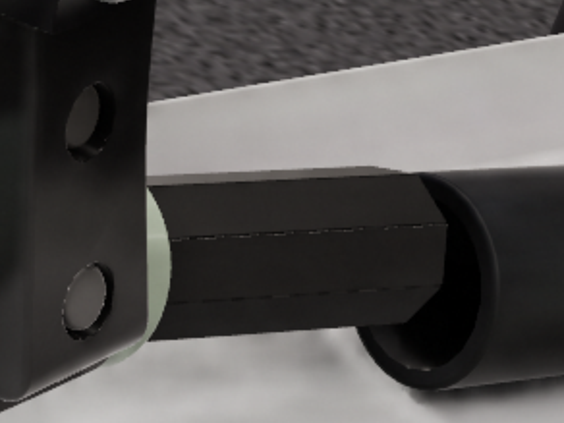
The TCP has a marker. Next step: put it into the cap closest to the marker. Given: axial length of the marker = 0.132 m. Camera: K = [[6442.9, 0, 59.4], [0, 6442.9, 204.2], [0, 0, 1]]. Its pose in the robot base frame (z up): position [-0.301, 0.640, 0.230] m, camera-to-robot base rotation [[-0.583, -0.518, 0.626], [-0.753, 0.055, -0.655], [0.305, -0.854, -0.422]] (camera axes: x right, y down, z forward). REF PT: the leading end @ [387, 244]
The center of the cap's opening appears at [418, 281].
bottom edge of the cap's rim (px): [425, 370]
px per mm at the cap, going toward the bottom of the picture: 11.6
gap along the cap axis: 5.3 mm
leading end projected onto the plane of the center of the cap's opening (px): [431, 240]

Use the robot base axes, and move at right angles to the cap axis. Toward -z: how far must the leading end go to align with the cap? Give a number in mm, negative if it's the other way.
4.0

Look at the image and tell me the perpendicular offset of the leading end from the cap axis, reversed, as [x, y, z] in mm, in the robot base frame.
[-0.3, 0.0, -4.0]

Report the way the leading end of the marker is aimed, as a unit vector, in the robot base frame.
[0.08, -0.99, -0.07]

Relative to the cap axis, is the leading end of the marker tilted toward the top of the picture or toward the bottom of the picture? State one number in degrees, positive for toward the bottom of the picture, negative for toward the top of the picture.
1

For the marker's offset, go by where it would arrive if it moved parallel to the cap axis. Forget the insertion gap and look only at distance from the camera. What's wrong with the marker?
Too close to the camera.

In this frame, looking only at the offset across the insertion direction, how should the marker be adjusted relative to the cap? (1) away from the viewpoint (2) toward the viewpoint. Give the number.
1

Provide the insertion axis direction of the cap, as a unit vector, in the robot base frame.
[0.00, -1.00, 0.00]

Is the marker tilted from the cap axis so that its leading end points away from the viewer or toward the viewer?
away

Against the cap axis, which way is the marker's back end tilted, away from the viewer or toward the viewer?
toward
